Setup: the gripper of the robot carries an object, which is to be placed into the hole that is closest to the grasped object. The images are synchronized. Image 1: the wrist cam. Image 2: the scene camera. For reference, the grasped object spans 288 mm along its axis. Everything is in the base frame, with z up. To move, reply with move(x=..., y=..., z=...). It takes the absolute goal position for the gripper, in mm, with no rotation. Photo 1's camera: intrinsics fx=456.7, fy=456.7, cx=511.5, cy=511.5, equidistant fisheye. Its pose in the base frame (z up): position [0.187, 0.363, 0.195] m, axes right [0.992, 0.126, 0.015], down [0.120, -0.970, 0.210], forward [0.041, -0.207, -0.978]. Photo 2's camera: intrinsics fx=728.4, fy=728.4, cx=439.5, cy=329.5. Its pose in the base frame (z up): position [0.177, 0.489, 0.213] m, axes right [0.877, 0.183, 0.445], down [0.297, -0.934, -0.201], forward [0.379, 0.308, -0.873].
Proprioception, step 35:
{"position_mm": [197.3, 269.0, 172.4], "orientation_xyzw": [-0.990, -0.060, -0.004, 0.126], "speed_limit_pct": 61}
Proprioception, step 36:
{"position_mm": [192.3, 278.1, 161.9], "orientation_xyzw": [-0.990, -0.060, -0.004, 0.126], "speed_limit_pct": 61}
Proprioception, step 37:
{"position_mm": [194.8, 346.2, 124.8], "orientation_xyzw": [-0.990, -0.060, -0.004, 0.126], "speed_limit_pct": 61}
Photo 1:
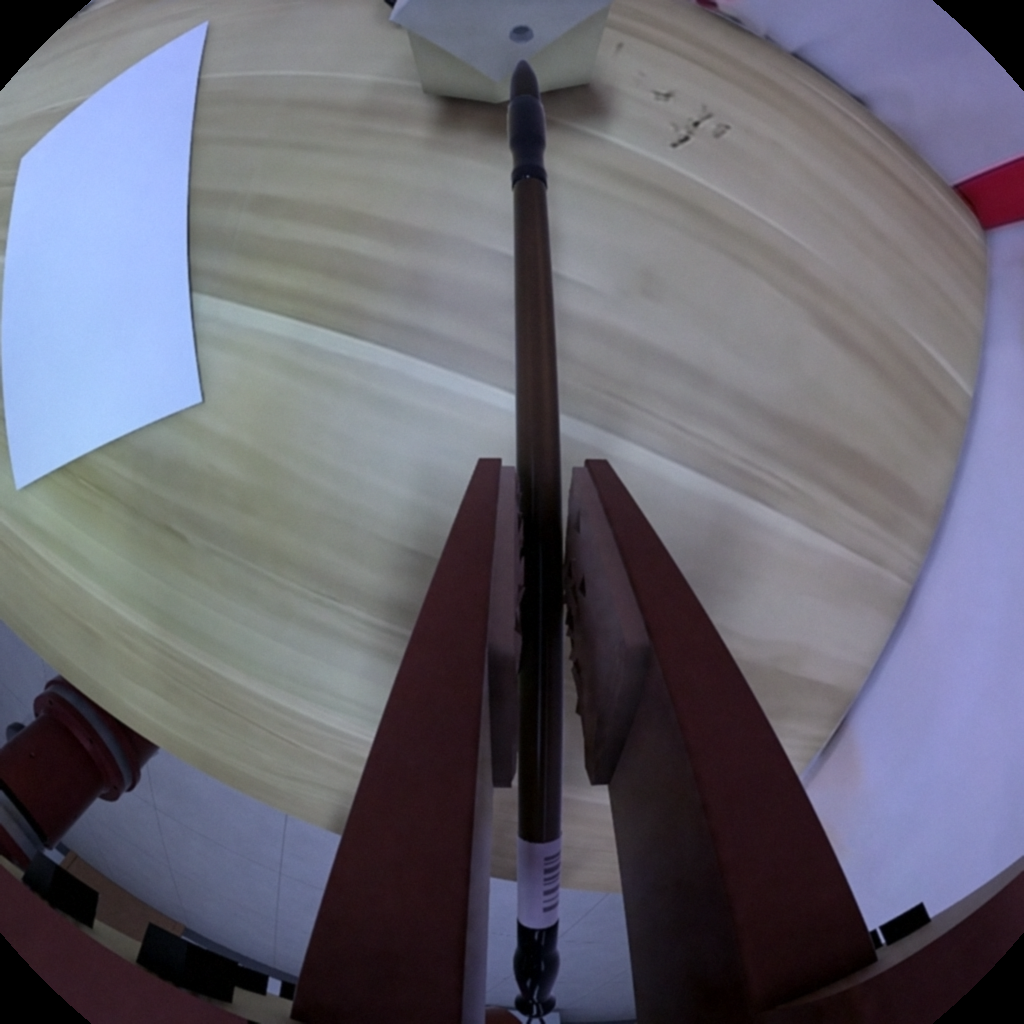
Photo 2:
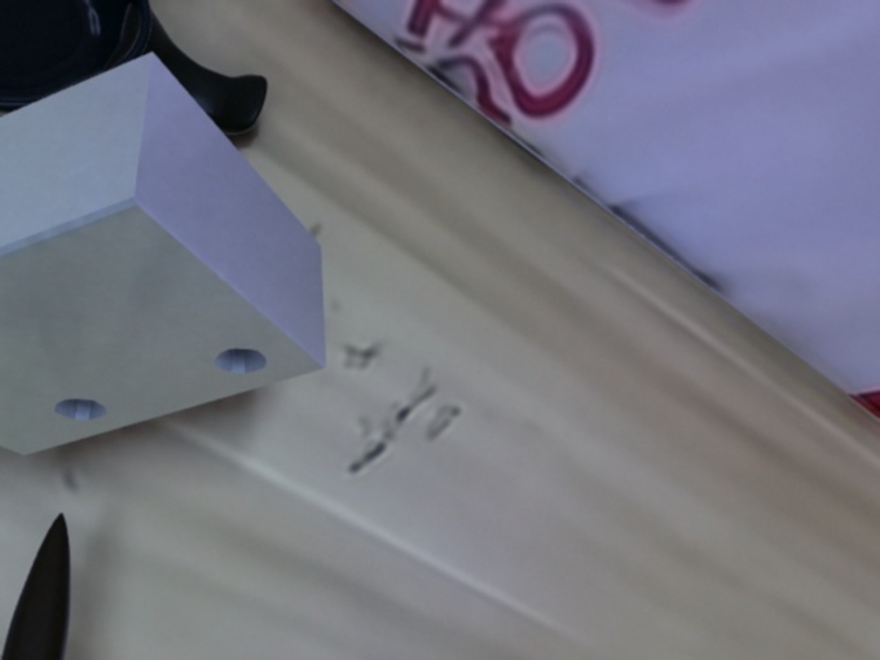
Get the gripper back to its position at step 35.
move(x=197.3, y=269.0, z=172.4)
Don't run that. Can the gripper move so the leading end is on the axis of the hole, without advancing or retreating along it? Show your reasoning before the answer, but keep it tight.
Now at [194.8, 346.2, 124.8]
Move by [0.4, 1.0, 2.7]
x: 194.8 + 0.4 = 195.2
y: 346.2 + 1.0 = 347.2
z: 124.8 + 2.7 = 127.5
Answer: move(x=195.2, y=347.2, z=127.5)
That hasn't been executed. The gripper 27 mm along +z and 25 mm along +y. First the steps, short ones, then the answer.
Now at [194.8, 346.2, 124.8]
Move by [0.0, 25.0, 27.0]
x: 194.8 + 0.0 = 194.8
y: 346.2 + 25.0 = 371.2
z: 124.8 + 27.0 = 151.8
Answer: move(x=194.8, y=371.2, z=151.8)
